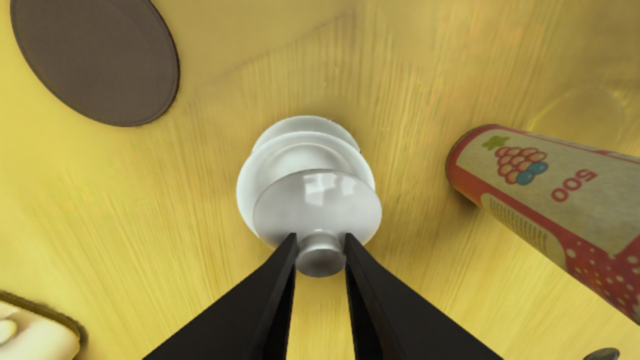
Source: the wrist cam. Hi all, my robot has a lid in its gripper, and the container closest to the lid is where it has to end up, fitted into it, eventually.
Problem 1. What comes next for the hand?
Swing the lid's back end 12° toward the viewer, pivoting on its leading end. Move the lid 6 mm to the left and 6 mm toward the viewer. Then push it straight in.
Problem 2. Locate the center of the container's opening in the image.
(306, 200)
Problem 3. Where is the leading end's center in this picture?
(318, 220)
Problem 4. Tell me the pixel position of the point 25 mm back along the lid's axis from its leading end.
(320, 257)
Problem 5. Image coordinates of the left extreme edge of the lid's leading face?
(254, 223)
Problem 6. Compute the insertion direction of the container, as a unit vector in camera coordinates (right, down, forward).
[-0.06, -0.41, 0.91]
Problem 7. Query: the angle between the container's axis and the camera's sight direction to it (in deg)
30°
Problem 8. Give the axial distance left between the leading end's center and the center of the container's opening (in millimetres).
15 mm
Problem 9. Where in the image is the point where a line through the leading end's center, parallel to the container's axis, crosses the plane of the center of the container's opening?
(316, 207)
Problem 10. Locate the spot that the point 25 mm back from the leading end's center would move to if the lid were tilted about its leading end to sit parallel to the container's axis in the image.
(320, 250)
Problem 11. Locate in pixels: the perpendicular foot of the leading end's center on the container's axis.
(306, 212)
